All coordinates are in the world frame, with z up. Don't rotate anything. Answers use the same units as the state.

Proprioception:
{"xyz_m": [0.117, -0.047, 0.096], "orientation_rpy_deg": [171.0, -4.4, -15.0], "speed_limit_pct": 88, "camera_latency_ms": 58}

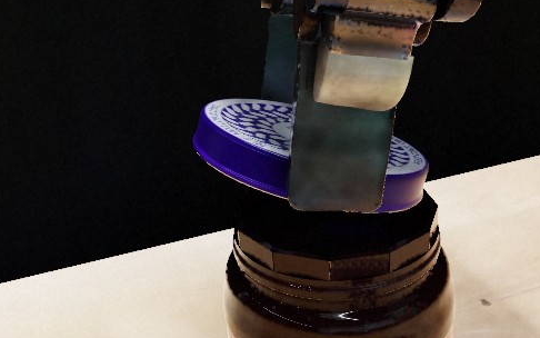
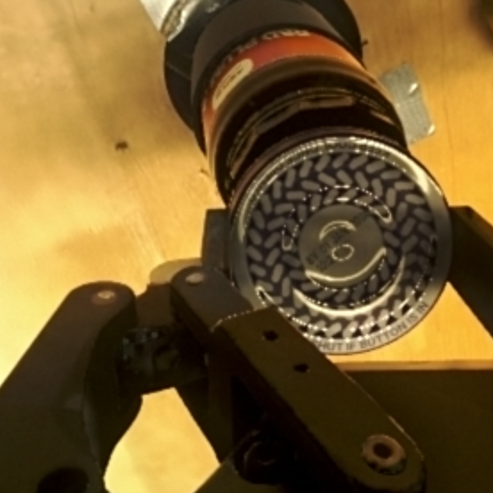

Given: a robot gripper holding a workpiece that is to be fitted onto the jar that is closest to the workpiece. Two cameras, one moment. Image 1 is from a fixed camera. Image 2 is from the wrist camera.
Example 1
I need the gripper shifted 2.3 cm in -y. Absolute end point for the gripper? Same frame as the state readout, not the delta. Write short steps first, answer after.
Now at [0.117, -0.047, 0.096]
Move by [0.000, -0.023, 0.000]
x: 0.117 + 0.000 = 0.117
y: -0.047 - 0.023 = -0.070
z: 0.096 + 0.000 = 0.096
So: [0.117, -0.070, 0.096]
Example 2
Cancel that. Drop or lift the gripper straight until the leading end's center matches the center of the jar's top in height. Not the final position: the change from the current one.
[0.000, 0.000, -0.014]
